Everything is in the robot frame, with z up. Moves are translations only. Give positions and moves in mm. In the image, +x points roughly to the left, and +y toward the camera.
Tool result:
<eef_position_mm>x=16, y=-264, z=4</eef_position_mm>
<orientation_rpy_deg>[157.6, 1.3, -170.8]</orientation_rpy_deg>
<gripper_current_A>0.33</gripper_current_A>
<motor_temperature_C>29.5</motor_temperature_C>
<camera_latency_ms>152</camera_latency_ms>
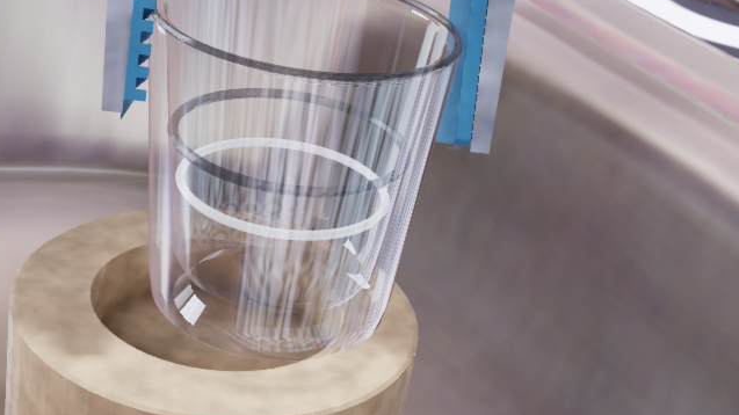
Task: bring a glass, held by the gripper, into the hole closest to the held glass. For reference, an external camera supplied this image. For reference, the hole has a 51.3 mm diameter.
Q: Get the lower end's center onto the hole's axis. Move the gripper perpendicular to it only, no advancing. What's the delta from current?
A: x=10, y=0, z=0
